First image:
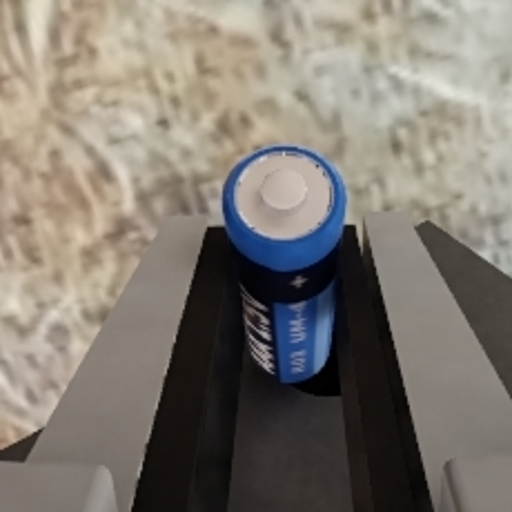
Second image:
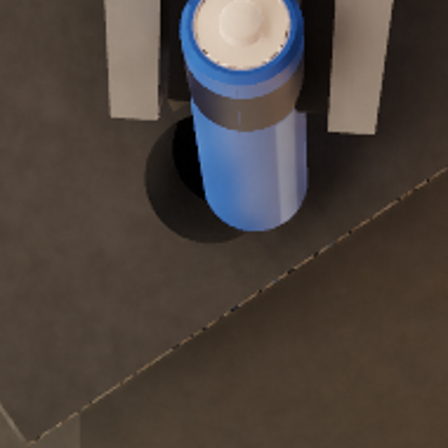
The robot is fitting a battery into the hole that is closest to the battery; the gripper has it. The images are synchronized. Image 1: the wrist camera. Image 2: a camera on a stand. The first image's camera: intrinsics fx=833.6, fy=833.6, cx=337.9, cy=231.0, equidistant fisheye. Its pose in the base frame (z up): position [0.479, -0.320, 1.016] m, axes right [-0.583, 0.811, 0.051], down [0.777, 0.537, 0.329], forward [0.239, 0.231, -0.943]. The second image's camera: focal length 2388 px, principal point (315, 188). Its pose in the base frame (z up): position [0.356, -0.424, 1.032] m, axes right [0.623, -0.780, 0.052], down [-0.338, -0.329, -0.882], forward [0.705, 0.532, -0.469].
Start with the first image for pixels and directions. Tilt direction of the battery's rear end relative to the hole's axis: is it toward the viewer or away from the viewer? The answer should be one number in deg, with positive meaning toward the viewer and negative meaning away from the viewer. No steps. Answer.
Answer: 26
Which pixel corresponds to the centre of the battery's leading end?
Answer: (289, 345)
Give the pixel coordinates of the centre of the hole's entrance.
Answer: (326, 357)
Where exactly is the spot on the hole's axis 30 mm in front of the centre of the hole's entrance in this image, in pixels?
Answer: (334, 165)
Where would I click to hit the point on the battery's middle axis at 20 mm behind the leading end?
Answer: (287, 290)
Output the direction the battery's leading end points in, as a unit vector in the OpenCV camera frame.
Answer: [-0.04, 0.42, 0.91]
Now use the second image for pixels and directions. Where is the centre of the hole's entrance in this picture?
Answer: (209, 178)
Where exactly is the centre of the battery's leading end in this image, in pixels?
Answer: (255, 184)
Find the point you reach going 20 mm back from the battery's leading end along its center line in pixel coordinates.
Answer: (249, 115)
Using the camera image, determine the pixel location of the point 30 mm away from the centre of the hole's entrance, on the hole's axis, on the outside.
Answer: (178, 222)
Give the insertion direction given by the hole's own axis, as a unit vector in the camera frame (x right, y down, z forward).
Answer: [0.05, -0.13, 0.99]
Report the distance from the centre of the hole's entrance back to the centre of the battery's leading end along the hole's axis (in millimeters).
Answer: 2.3
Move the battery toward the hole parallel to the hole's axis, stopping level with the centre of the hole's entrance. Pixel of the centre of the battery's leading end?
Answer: (257, 181)
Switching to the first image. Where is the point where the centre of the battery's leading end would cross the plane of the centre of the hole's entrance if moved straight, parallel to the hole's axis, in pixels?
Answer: (289, 357)
